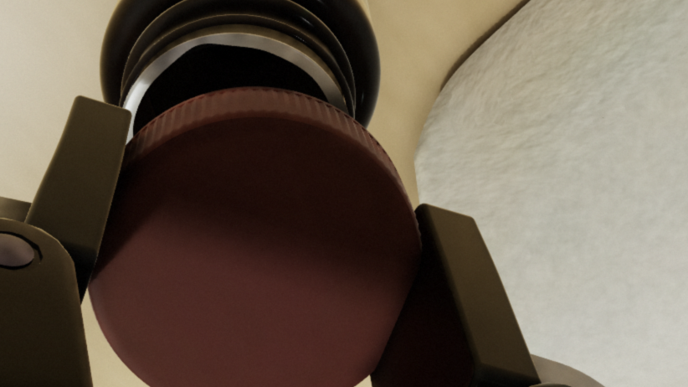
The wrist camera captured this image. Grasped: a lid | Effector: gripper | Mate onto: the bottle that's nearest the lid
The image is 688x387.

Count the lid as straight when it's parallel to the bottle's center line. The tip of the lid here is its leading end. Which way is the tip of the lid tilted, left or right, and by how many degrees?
Left, 3 degrees
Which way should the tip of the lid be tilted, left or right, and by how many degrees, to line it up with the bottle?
Right, 3 degrees
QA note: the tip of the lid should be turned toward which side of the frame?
Right
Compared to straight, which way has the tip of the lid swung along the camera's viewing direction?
Away from the camera
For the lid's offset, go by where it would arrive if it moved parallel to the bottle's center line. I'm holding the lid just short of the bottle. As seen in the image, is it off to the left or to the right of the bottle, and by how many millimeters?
To the right, 3 mm
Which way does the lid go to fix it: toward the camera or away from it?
Toward the camera, 1 mm.
